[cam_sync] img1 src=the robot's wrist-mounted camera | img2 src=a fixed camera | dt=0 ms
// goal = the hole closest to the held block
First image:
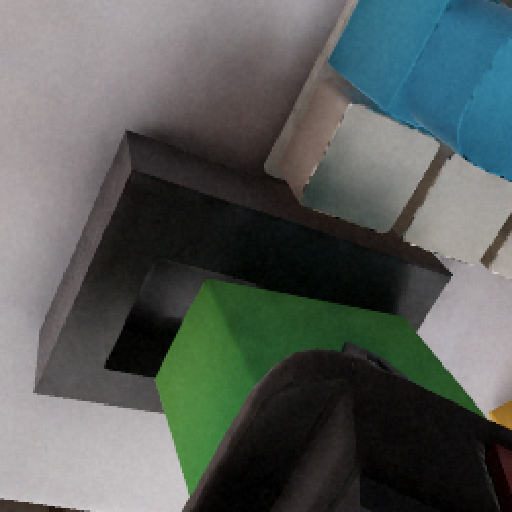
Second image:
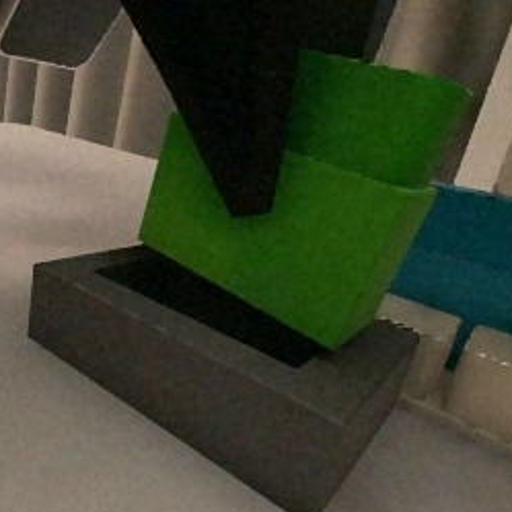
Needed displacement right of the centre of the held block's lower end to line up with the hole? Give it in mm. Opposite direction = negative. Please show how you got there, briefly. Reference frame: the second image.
Leading end at [248, 278], hole at [213, 299]
Gap along the axis ≈ 7.5 mm
Pushed straight in, it lands at [243, 302]
Its miss has a component of 29.8 px right
Scale that way ≈ 3.6 px/mm
Offset = 29.8 / 3.6 = 8.3 mm
Answer: -8.3
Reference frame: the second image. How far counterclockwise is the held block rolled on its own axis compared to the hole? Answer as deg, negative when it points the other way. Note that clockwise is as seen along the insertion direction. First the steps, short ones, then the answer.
Across its leading end, its midline runs from [167, 234] to [354, 335]
Matched to the hole, that would run from [166, 234] to [354, 335]
So it's rolled about 0°
Answer: 0
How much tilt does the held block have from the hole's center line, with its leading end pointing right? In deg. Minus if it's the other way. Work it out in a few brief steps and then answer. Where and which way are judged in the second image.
Leading end at [248, 278]
50 mm back along its center line: [318, 95]
If it were straight, that would be at [293, 91]
The difference has a component of 24.1 px right
At about 4.25 px/mm, that's 24.1 / 4.25 = 5.7 mm
Its back end leans asin(5.7 / 50) = 7° that way, so its leading end points left
Answer: -7
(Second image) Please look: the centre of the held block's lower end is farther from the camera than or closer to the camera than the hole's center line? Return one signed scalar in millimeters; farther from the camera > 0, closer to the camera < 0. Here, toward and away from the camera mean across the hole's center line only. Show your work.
The second image: leading end at [248, 278], hole at [213, 299]
The first image: leading end at [289, 345], hole at [251, 341]
Let g be the gap along the axis, d the offset away from the second image's camera, and s the offset to the right in the second image
s ≈ 8.3 mm
In the second image it looks 7.8 mm out along the axis: 0.93 g + 0.36 d - 0.01 s = 7.8
In the first image it looks 4.4 mm out along the axis: 0.66 g - 0.73 d + 0.18 s = 4.4
Solving: g = 7.4 mm, d = 2.7 mm
Answer: 2.7
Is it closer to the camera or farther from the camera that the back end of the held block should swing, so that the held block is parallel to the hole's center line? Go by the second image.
farther
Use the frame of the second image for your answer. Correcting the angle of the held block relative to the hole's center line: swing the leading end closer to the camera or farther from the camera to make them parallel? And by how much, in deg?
closer, 3°
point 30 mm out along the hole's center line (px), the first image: [280, 427]
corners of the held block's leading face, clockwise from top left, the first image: [205, 276], [405, 316], [354, 398], [152, 380]
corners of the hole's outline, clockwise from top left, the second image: [91, 270], [161, 255], [348, 330], [297, 369]
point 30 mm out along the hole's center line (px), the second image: [235, 195]
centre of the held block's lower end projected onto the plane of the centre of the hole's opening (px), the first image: [281, 327]
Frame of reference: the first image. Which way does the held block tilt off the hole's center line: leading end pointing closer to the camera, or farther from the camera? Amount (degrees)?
closer, 5°
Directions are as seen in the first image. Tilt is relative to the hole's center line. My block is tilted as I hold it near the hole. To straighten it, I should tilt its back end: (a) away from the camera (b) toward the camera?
b
